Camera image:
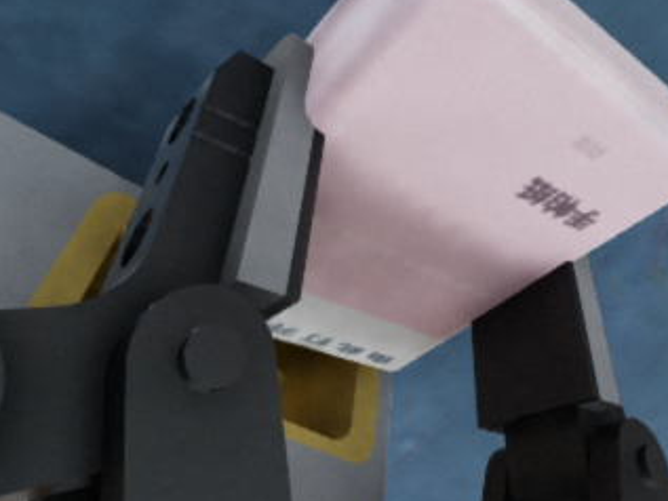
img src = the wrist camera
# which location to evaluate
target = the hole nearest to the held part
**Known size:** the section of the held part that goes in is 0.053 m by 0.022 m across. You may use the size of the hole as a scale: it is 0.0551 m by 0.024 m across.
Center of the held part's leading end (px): (286, 293)
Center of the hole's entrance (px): (242, 330)
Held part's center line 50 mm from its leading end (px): (465, 140)
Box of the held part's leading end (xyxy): [140, 204, 392, 375]
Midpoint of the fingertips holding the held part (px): (413, 174)
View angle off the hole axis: 37 degrees
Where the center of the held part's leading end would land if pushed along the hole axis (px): (267, 307)

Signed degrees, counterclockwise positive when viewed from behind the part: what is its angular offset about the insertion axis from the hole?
+7

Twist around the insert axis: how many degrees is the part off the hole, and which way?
7°, counterclockwise

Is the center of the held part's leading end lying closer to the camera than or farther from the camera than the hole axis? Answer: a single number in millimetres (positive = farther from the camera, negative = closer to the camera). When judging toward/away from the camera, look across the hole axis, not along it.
7.6

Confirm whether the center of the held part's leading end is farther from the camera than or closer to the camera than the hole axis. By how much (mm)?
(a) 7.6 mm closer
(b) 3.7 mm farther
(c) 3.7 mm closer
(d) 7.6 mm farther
d
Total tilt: 4 degrees
